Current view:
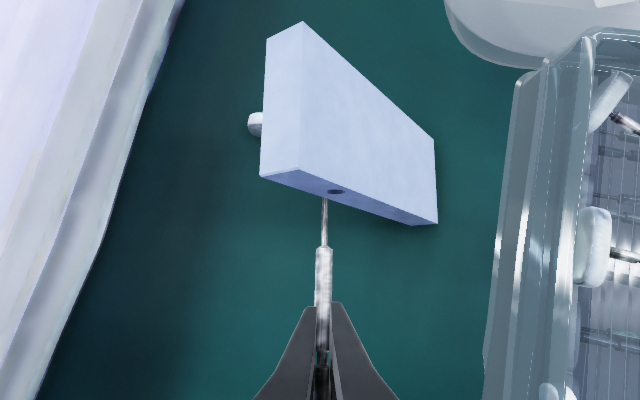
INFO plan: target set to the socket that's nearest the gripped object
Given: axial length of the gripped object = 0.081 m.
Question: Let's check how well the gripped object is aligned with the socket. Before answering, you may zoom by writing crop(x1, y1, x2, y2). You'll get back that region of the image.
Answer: crop(240, 180, 350, 290)
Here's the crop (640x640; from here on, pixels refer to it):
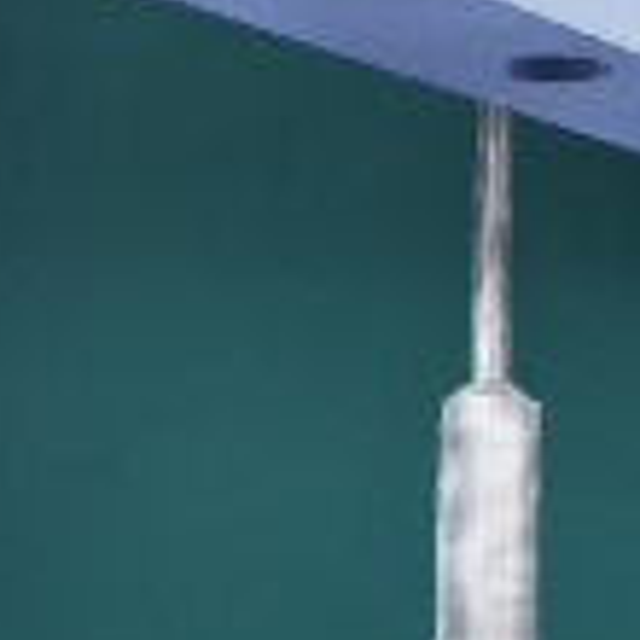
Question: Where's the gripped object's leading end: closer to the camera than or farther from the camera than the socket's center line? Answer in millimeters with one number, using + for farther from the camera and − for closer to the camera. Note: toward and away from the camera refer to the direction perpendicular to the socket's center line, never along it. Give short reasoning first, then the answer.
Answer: Leading end at (495, 101), socket at (553, 69)
Gap along the axis ≈ 3.2 mm
Pushed straight in, it lands at (496, 50)
Its miss has a component of 17.6 px closer to the camera
Scale that way ≈ 3.81 px/mm
Offset = 17.6 / 3.81 = 4.6 mm
Answer: -4.6
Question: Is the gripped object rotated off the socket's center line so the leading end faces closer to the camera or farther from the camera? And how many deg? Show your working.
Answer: If it were straight, the gripped object would be seen about 77° from end-on
It's seen about 69° from end-on
Its rear end leans 77 - 69 = 8° closer to the camera, so its leading end points farther from the camera
Answer: Farther, 8°
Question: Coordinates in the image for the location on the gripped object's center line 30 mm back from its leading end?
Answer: (486, 595)
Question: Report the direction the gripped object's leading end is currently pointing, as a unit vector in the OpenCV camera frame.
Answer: [0.02, -0.94, 0.34]
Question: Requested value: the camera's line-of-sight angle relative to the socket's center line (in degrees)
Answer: 76°
